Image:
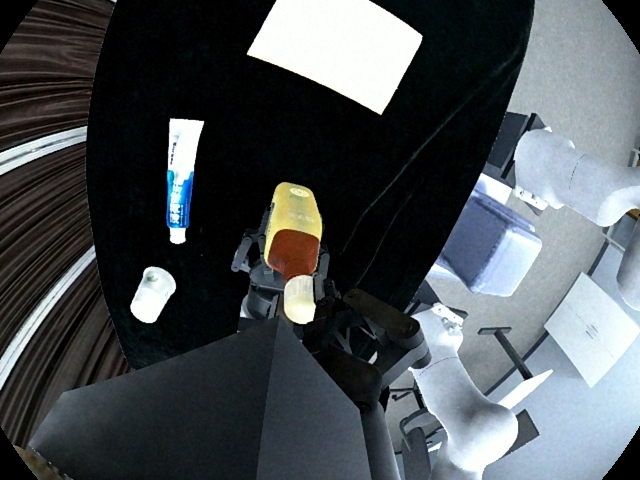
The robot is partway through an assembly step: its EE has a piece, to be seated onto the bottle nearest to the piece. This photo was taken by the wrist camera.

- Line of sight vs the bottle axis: 39 degrees
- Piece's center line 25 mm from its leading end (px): (304, 309)
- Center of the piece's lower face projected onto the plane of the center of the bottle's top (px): (302, 277)
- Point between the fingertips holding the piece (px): (303, 298)
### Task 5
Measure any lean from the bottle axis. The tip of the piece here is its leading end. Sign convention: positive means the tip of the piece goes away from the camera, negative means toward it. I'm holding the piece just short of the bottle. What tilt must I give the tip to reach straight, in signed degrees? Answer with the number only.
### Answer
-6
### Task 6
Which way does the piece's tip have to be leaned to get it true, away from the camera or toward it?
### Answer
Toward
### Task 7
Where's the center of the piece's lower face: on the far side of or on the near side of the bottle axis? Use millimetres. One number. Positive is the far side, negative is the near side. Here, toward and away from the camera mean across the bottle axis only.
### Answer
-6
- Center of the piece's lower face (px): (303, 290)
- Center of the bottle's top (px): (297, 283)
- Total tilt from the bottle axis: 7 degrees
